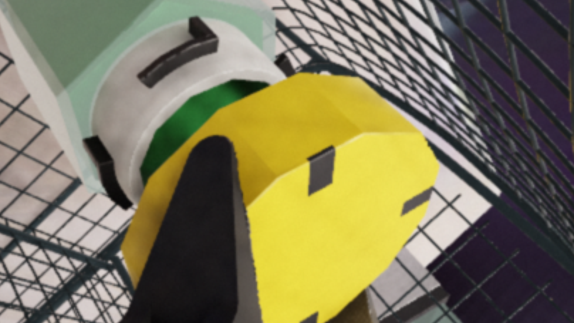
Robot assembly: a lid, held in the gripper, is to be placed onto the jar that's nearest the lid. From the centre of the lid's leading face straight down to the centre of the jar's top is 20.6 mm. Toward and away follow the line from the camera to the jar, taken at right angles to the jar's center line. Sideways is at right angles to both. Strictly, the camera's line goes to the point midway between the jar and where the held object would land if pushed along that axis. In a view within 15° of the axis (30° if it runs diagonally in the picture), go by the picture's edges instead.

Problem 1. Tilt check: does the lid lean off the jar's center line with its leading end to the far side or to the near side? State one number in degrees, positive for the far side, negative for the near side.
-0.1
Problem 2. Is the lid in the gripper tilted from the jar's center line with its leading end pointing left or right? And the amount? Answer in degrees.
left, 0.3°
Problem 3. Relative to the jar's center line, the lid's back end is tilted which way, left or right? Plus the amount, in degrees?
right, 0.3°
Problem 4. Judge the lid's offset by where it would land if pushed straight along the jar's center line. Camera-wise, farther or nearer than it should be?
Nearer
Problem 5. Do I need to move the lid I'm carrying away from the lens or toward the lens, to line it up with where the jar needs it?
I need to move it away from the lens.
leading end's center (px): [262, 199]
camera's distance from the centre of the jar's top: 14.6 cm
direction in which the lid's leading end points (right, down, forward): [-0.55, -0.64, 0.54]
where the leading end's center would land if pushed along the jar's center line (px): [212, 138]
